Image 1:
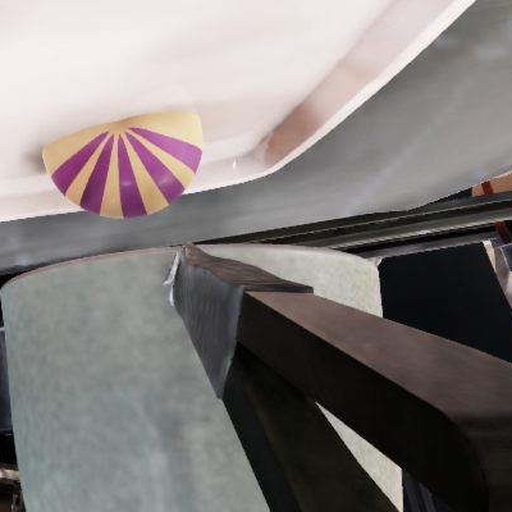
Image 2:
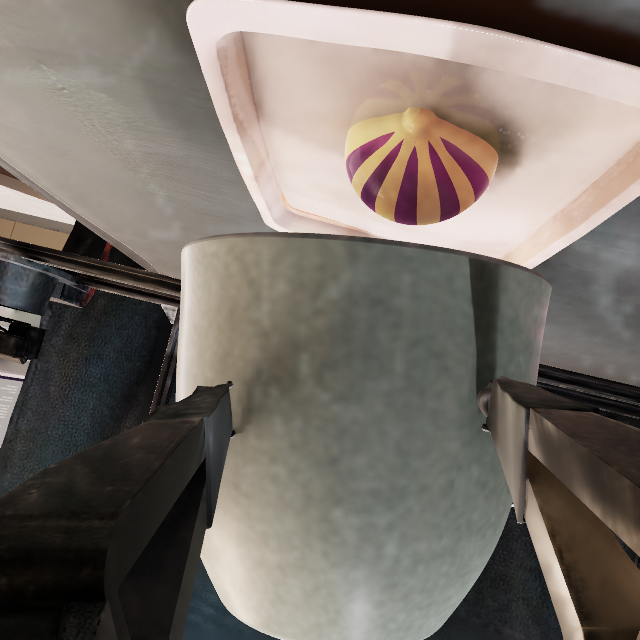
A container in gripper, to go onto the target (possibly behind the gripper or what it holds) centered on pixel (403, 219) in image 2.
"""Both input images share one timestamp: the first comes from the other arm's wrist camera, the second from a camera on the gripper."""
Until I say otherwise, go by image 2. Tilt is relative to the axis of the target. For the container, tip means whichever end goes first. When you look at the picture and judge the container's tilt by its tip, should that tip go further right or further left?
The tip should go further right.

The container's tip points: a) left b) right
a

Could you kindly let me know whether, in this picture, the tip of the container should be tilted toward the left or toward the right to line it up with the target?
The tip should be tilted toward the right.

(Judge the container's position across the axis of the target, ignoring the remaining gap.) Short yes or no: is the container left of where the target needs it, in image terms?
Yes

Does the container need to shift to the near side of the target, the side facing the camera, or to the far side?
far

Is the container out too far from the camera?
No

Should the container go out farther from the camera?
Yes

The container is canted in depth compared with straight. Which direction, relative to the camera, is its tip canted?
Toward the camera

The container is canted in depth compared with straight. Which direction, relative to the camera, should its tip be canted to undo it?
Away from the camera
